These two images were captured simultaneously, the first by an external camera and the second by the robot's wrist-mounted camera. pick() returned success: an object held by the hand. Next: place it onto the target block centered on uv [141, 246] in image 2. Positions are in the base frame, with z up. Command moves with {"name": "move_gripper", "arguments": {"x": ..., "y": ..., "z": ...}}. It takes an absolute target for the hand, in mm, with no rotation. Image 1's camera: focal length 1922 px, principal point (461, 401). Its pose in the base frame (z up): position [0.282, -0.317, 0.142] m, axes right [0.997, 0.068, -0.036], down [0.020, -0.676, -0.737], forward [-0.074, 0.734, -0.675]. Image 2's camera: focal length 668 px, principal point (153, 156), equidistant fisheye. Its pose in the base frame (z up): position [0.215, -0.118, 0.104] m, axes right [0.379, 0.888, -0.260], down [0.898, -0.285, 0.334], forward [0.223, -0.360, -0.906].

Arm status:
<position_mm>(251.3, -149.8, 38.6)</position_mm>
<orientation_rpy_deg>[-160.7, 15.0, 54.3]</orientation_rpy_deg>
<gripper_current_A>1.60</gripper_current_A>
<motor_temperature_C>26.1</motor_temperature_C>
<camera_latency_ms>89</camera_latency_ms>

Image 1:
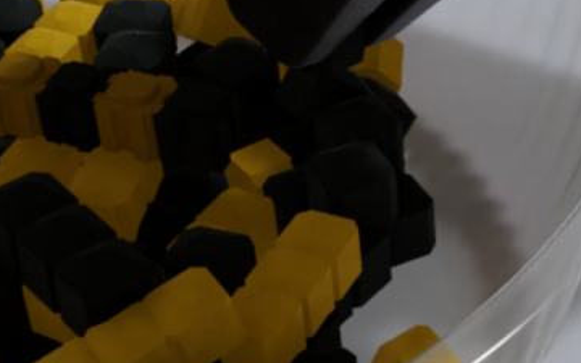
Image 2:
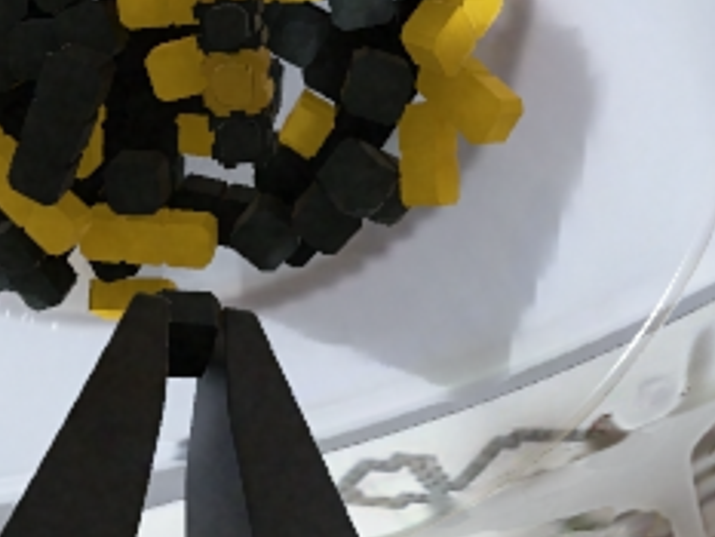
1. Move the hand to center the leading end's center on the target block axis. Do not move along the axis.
{"name": "move_gripper", "arguments": {"x": 248.2, "y": -160.3, "z": 38.6}}
